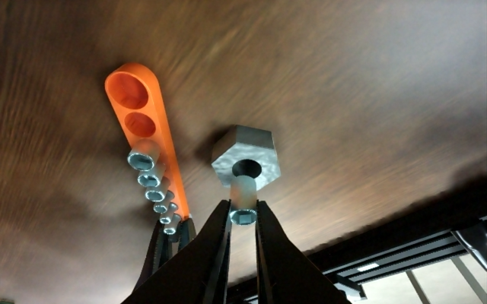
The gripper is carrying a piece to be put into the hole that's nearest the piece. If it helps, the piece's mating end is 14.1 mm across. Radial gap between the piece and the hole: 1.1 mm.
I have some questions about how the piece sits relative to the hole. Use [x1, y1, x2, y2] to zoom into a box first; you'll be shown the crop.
[180, 130, 280, 230]
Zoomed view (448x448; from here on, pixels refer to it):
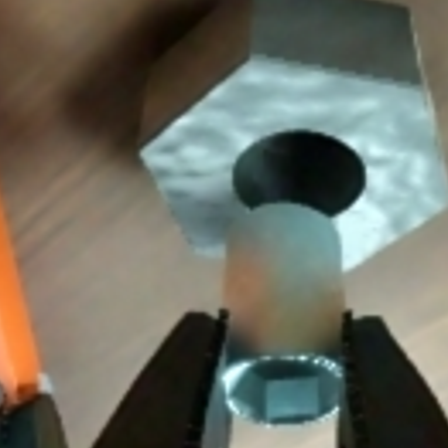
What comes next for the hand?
Move the piece 2 mm to the right and 6 mm toward the viewer. Then guide it straight in.
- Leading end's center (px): [283, 240]
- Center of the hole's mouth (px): [299, 179]
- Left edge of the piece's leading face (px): [225, 240]
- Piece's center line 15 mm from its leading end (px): [282, 344]
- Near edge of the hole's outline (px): [298, 129]
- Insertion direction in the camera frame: [0.00, -0.65, 0.76]
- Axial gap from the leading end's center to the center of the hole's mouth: 5 mm
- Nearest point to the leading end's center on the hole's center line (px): [299, 208]
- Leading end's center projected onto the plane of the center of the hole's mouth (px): [283, 211]
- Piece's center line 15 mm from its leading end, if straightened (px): [284, 346]
